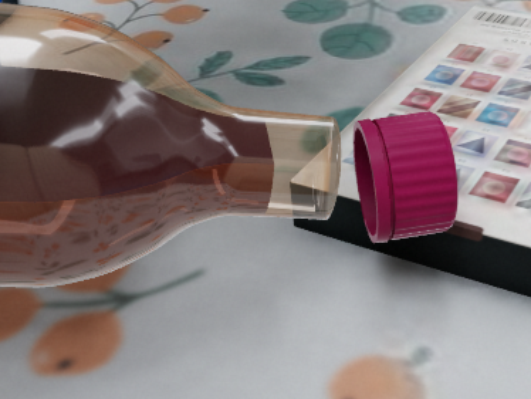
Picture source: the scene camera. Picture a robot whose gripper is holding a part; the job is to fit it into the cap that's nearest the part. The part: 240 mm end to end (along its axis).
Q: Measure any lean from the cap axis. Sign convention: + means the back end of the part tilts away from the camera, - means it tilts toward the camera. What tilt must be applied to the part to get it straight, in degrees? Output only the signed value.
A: +8

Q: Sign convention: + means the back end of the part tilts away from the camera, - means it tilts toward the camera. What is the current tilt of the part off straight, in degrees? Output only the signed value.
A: -8

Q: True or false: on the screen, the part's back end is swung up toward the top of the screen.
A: True

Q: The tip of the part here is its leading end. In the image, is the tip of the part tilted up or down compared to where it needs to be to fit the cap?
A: down

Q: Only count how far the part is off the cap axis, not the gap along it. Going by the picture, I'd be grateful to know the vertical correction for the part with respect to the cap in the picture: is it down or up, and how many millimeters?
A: Down, 4.8 mm

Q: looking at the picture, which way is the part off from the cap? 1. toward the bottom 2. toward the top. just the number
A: 2

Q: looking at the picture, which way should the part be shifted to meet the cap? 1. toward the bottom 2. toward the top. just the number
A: 1
